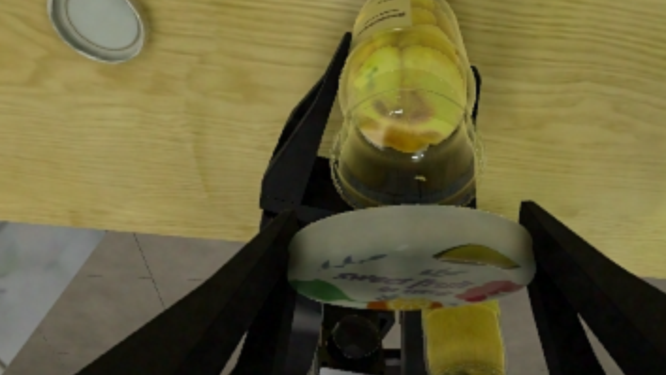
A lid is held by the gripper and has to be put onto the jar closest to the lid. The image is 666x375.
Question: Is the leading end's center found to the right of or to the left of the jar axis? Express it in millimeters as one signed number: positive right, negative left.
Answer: 0.2
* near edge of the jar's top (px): (406, 109)
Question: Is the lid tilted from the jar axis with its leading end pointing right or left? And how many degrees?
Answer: left, 1°
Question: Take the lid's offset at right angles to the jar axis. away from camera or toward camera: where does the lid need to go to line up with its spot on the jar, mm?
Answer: away from camera, 11.6 mm
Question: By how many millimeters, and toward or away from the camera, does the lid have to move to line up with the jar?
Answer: 11.6 mm away from the camera.
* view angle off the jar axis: 43°
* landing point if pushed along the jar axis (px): (408, 147)
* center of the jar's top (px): (408, 173)
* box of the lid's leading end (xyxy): [289, 203, 531, 279]
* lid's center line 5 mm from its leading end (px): (410, 270)
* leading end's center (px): (410, 249)
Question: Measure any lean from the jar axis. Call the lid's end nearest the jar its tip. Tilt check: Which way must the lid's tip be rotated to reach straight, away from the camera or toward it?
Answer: The tip must be rotated 21° away from the camera.
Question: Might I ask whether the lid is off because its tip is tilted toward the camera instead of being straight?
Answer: Yes
